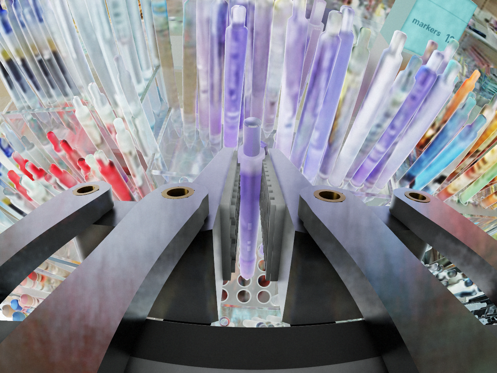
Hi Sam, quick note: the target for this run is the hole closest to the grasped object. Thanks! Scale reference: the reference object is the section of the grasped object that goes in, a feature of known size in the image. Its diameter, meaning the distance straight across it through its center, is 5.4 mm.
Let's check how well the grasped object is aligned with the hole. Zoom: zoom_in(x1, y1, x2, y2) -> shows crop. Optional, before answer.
zoom_in(200, 230, 300, 330)
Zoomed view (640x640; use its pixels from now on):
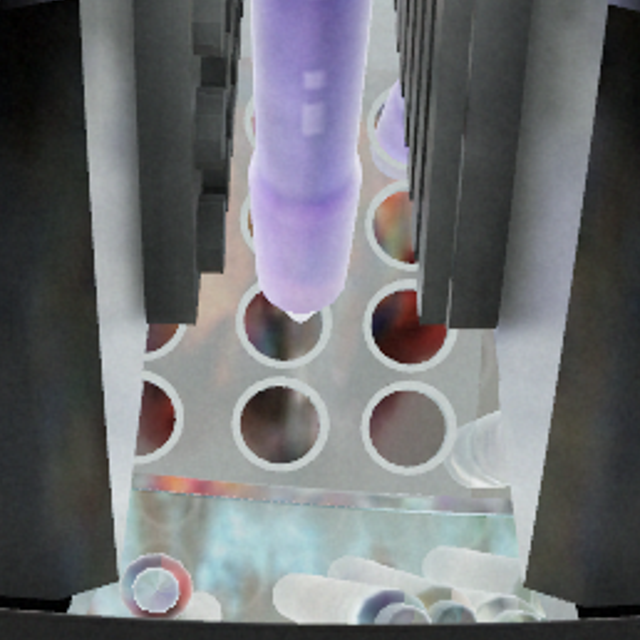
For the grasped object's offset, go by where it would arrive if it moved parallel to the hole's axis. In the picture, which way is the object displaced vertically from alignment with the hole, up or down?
Down
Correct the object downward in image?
No
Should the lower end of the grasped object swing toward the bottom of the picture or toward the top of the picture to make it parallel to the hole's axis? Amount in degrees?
up, 13 deg
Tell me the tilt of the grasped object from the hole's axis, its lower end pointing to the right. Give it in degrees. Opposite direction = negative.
+3
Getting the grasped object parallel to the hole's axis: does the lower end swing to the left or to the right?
left
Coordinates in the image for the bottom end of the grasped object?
(300, 317)
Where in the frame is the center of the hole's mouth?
(284, 321)
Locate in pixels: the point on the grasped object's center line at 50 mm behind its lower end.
(306, 147)
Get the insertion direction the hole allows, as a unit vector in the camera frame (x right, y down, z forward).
[-0.08, 0.46, 0.88]
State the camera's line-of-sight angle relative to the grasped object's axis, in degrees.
19 deg
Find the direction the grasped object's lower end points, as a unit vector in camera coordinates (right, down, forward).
[-0.02, 0.65, 0.76]
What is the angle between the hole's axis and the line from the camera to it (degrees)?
8 deg
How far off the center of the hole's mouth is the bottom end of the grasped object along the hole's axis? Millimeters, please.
Hard to tell from nearly end-on: roughly 12 to 37 mm. A side view would settle it.
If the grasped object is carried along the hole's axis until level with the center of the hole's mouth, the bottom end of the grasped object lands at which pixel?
(283, 343)
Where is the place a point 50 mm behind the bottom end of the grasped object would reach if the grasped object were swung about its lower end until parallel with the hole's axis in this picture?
(338, 255)
